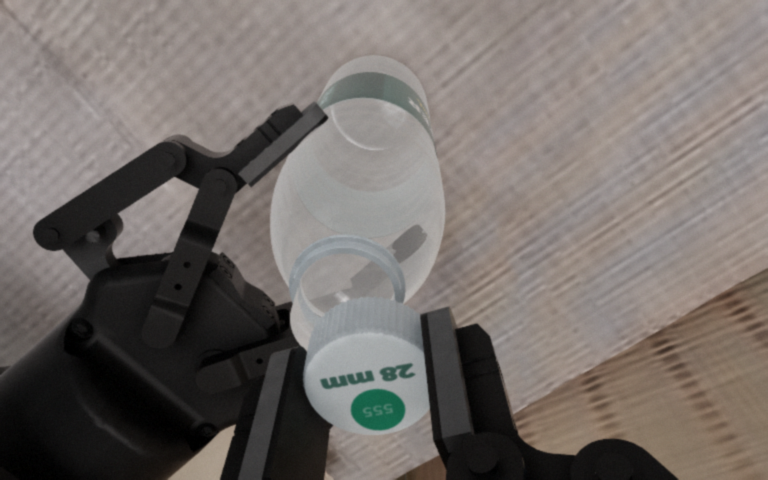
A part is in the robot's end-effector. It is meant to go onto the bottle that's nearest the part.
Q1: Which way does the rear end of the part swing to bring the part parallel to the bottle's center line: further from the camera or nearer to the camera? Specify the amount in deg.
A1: nearer, 0.1°
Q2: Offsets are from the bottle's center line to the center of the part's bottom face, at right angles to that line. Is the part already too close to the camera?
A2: No
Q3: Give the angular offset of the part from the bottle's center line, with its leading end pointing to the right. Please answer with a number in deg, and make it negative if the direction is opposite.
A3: -0.5
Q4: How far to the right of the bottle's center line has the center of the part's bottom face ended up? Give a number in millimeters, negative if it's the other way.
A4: 8
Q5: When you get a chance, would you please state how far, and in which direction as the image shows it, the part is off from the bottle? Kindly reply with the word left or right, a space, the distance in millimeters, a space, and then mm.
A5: right 8 mm
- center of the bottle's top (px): [342, 322]
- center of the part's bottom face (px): [372, 349]
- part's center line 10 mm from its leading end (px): [371, 377]
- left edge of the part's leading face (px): [309, 342]
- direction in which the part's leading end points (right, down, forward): [0.02, -0.44, 0.90]
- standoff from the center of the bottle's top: 6 mm
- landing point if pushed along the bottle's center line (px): [373, 336]
